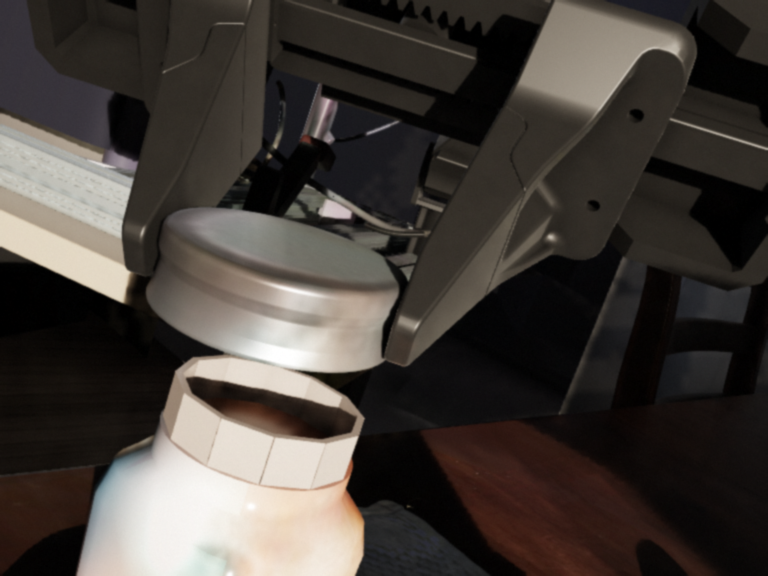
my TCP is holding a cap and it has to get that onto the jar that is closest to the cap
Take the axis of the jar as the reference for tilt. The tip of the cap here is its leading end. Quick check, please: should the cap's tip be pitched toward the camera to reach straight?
Yes
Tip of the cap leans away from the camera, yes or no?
Yes
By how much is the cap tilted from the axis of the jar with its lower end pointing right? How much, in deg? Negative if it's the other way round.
2
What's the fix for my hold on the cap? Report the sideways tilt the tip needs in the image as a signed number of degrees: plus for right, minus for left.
-2°
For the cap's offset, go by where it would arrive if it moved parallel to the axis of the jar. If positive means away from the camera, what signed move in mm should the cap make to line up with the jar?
+8.7 mm
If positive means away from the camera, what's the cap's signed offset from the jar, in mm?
-8.7 mm
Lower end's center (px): (271, 317)
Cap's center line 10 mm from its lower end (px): (286, 262)
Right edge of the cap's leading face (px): (390, 349)
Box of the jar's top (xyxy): [176, 354, 363, 442]
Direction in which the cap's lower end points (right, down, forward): [-0.28, 0.92, 0.26]
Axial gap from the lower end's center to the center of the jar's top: 16.7 mm
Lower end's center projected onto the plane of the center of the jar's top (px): (244, 405)
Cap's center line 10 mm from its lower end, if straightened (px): (289, 262)
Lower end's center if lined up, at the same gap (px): (299, 312)
